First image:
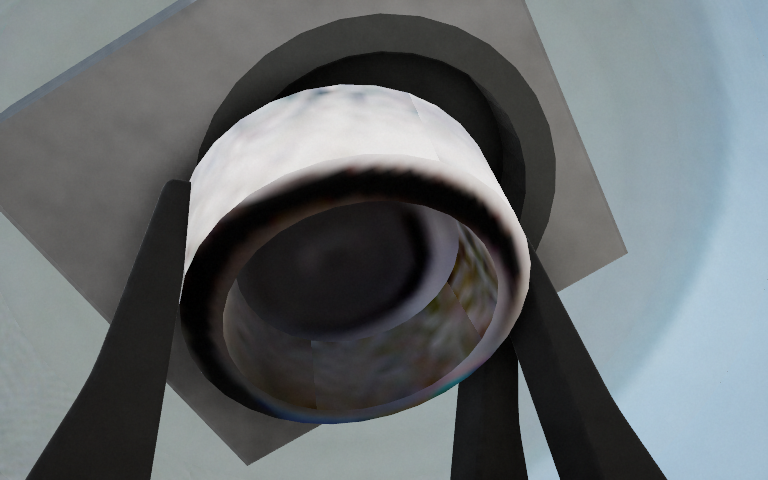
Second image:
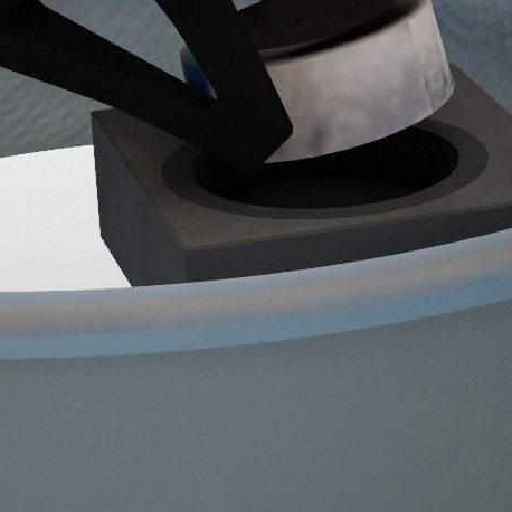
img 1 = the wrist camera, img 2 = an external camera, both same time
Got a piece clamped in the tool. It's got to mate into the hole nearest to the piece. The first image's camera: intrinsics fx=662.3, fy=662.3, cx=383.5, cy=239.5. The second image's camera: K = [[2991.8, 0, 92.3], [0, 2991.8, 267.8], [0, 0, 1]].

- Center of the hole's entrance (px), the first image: [382, 205]
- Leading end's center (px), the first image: [343, 233]
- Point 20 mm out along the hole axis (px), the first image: [403, 253]
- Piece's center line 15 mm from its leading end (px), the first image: [357, 288]
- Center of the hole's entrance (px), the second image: [323, 162]
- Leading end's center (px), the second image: [324, 113]
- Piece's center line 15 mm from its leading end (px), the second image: [308, 46]
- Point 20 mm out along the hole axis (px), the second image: [319, 71]
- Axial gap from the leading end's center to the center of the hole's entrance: 8.0 mm
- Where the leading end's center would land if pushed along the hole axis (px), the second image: [326, 149]
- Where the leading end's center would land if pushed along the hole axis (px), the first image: [337, 215]
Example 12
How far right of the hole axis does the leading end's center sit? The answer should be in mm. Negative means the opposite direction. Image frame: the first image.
-8.5
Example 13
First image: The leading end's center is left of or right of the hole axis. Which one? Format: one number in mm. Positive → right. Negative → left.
-8.5
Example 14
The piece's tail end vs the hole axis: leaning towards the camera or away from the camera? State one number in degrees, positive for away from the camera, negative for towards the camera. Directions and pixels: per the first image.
10
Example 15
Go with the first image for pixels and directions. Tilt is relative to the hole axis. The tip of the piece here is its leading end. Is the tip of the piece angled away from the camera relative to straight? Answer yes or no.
no
